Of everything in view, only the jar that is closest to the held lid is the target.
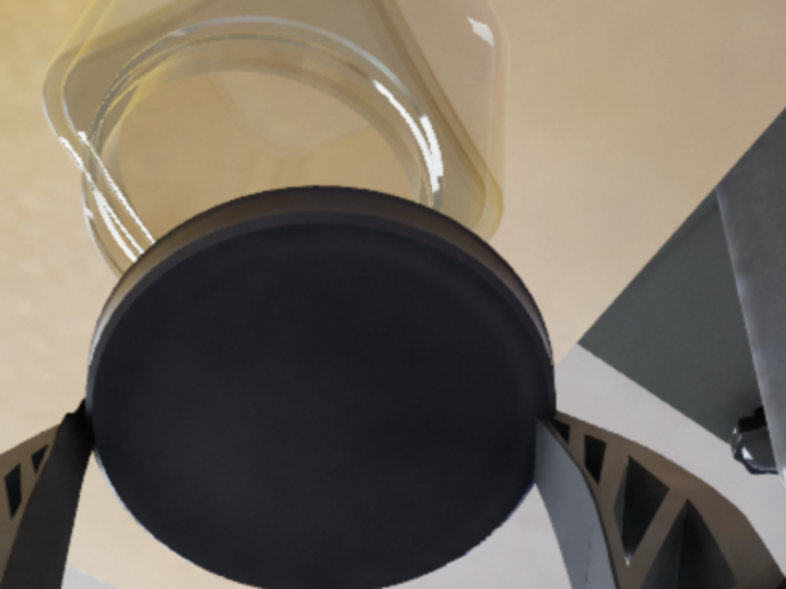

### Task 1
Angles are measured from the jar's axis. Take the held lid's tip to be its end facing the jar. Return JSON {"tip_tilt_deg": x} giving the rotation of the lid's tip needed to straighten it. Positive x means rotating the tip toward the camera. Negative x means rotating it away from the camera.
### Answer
{"tip_tilt_deg": 7.6}
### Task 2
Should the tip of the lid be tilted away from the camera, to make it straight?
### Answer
No
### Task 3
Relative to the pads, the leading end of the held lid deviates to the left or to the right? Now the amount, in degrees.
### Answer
left, 0.2°
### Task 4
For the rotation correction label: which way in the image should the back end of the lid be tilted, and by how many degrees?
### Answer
Left, 6.0°
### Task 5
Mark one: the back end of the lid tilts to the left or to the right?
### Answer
right
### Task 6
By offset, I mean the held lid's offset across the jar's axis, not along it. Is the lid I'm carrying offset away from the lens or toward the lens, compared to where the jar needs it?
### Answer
It's offset away from the lens.
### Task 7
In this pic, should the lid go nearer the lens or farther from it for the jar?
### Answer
Nearer
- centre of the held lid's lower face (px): (320, 390)
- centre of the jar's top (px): (252, 219)
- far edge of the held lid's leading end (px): (274, 562)
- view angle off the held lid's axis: 35.2°
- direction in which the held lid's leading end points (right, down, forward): [0.00, -0.47, 0.88]
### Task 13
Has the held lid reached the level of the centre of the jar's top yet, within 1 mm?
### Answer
no
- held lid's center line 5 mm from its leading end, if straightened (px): (316, 411)
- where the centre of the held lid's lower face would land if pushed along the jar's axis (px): (348, 251)
